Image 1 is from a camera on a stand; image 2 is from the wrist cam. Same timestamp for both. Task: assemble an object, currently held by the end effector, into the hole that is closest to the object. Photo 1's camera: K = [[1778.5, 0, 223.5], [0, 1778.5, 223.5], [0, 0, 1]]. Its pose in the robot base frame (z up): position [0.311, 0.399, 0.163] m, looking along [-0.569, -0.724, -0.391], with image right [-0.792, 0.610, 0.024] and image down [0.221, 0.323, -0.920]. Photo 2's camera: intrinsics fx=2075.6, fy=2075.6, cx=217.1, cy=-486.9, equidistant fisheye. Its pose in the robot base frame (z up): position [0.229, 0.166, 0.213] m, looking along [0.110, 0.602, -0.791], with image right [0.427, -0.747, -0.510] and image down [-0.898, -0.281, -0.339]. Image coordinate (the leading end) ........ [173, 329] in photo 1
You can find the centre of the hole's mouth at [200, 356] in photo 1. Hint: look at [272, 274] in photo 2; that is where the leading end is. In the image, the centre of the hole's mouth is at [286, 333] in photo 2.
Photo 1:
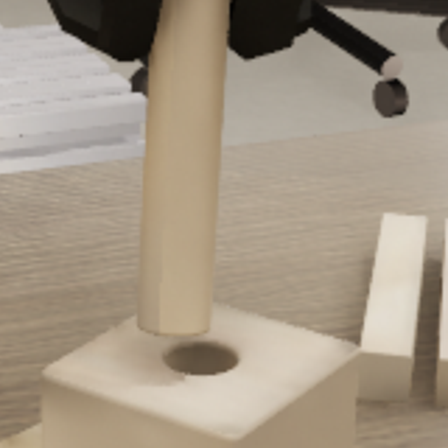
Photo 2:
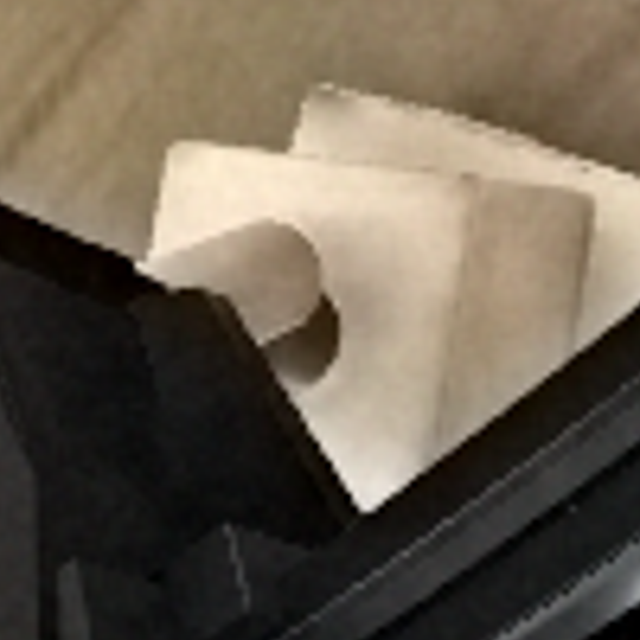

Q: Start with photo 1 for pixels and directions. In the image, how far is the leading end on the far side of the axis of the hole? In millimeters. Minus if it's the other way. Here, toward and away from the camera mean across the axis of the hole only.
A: -3.6

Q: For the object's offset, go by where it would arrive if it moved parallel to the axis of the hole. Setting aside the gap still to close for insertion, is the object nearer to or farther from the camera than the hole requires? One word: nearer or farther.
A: nearer

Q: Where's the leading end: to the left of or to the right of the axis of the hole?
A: Left

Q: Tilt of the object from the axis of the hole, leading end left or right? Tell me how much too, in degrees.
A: 2.2° left

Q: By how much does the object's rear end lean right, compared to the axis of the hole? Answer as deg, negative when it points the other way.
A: 2.2

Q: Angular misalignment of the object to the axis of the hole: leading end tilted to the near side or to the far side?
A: Near side

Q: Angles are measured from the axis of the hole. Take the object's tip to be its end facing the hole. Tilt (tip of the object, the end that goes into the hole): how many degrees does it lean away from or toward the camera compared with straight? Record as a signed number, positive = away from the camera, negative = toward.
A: -13.2°
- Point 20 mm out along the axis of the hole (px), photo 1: [203, 210]
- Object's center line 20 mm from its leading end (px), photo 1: [182, 168]
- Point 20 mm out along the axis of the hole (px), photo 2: [156, 330]
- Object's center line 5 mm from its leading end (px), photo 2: [244, 286]
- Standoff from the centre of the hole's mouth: 5.6 mm
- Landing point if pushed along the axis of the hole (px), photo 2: [305, 276]
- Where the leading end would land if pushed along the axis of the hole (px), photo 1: [172, 369]
